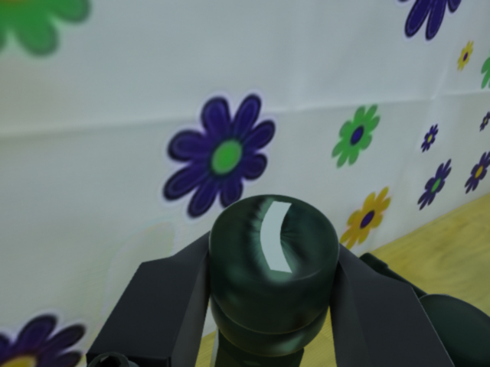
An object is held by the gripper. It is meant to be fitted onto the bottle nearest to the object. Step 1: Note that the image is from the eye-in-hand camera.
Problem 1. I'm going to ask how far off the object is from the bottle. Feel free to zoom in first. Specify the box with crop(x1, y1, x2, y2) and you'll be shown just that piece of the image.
crop(140, 117, 390, 367)
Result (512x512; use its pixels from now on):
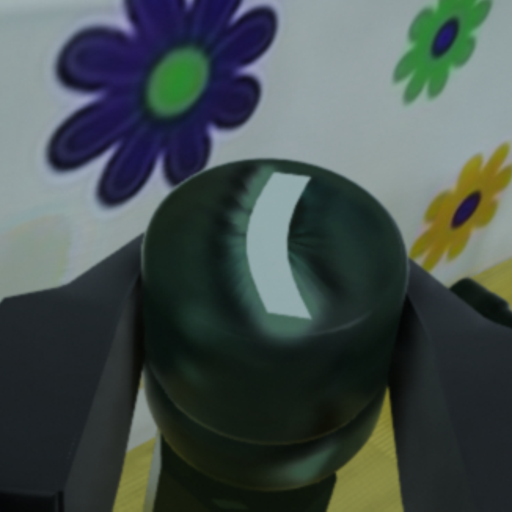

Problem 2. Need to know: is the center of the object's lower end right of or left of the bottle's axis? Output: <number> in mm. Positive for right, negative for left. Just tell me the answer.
0.2

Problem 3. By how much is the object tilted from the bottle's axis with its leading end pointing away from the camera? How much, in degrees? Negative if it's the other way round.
13.2

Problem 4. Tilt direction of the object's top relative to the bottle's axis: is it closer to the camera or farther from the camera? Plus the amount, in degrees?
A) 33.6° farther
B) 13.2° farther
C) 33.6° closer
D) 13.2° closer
D

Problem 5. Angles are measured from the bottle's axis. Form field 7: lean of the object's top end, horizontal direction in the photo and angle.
Left, 5.2°

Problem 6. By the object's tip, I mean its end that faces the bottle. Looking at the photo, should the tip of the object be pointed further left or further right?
It should be pointed further left.

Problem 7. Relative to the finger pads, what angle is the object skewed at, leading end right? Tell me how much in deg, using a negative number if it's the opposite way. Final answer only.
-0.1

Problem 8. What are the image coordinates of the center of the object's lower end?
[262, 385]

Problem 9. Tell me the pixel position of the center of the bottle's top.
[246, 443]

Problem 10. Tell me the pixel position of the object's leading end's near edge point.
[238, 492]

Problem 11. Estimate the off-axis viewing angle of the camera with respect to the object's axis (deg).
34.6

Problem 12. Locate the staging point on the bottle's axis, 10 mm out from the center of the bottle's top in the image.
[259, 391]

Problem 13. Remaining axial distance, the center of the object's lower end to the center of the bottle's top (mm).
11.5 mm

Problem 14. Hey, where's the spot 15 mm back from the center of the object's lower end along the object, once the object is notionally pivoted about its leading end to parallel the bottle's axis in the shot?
[283, 298]

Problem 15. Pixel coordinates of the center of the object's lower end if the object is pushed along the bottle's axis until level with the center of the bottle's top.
[247, 445]
